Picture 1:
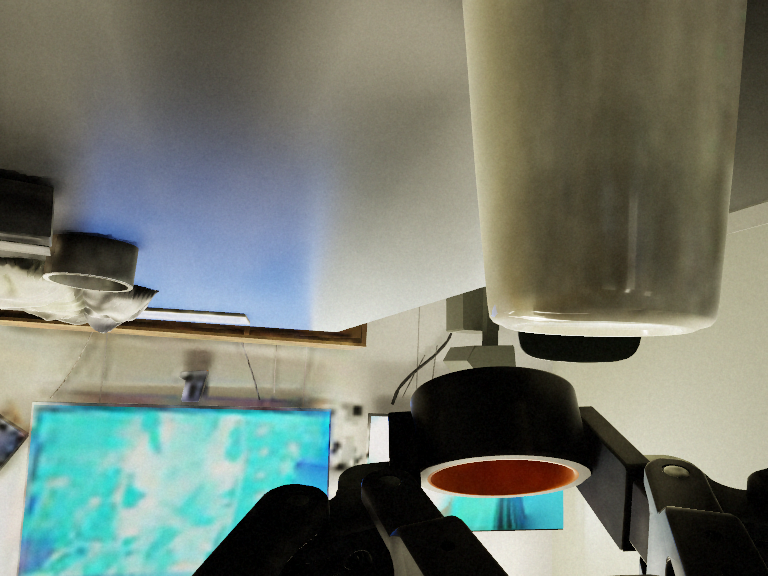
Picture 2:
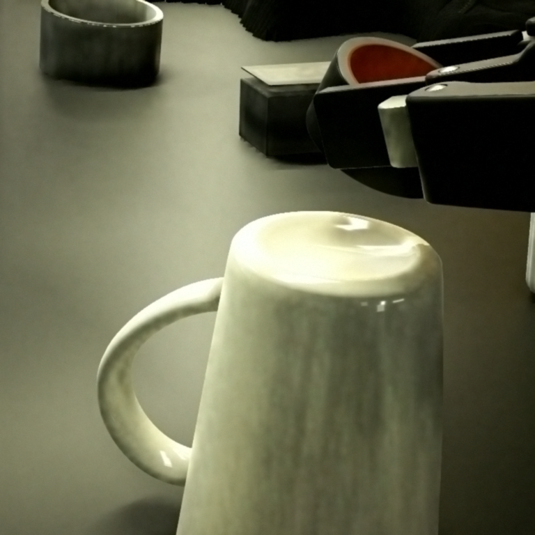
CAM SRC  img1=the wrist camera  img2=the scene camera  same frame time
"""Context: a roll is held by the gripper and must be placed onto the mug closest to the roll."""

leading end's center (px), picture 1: [491, 398]
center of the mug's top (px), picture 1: [595, 329]
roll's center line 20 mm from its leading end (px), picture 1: [497, 468]
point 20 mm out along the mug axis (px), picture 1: [595, 401]
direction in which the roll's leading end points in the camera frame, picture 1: [0.01, -0.84, 0.54]
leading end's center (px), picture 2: [377, 146]
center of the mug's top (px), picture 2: [337, 244]
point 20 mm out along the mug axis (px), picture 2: [344, 177]
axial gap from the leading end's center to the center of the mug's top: 21.0 mm
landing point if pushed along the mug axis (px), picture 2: [369, 212]
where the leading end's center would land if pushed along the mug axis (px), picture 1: [492, 326]
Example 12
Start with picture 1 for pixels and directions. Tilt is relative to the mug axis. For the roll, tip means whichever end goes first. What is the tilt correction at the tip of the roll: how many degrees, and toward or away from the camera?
23° toward the camera
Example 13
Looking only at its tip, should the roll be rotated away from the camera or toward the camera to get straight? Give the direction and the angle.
Toward the camera, 23°
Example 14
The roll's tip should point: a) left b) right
b
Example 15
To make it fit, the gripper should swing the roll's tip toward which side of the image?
Right
